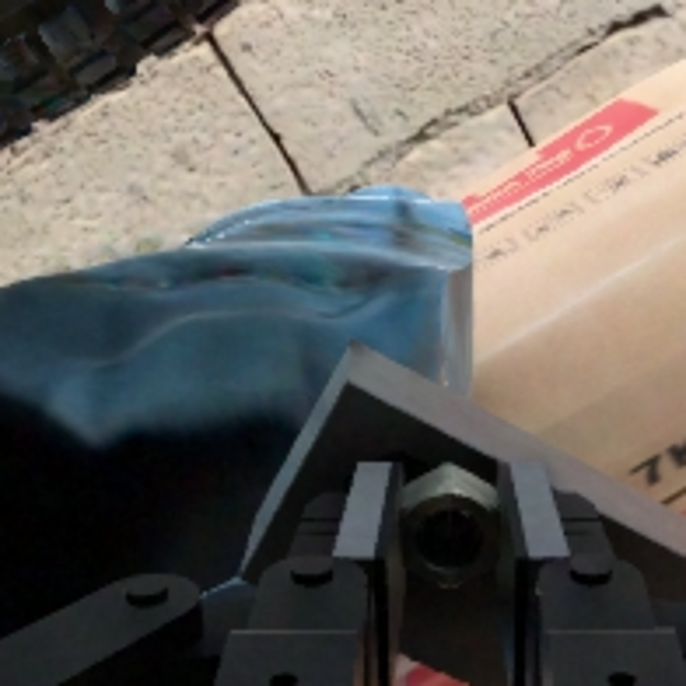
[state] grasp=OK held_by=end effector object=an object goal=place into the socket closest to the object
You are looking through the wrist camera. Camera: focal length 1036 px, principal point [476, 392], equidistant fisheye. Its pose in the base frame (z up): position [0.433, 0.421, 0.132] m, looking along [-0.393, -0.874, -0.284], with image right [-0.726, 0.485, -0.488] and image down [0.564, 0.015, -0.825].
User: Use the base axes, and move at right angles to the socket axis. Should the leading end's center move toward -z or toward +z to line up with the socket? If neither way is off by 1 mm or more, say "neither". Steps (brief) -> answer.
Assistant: Move to the right ≈ -7.9 mm, along [-0.80, 0.43, -0.42]
Move away from the viewer ≈ -0.3 mm, along [0.37, -0.20, -0.91]
z: -7.9 × -0.42 + -0.3 × -0.91 = 3.6 mm
Answer: +z

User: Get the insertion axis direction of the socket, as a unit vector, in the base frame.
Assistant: [-0.47, -0.88, 0.00]

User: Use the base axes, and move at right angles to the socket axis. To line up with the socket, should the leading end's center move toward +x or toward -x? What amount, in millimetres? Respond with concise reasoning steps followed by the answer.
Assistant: Move to the right ≈ -7.9 mm, along [-0.80, 0.43, -0.42]
Move away from the viewer ≈ -0.3 mm, along [0.37, -0.20, -0.91]
x: -7.9 × -0.8 + -0.3 × 0.37 = 6.2 mm
Answer: 6.2 mm +x

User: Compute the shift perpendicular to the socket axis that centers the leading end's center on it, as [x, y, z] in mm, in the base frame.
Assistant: [6.2, -3.3, 3.7]
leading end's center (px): [448, 512]
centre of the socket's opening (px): [397, 507]
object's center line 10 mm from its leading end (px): [448, 537]
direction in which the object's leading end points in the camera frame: [-0.03, -0.26, 0.96]
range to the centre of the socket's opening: 16.5 cm
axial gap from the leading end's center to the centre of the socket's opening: 3.1 mm
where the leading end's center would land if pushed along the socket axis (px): [447, 504]
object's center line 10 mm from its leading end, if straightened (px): [452, 538]
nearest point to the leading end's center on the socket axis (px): [397, 515]
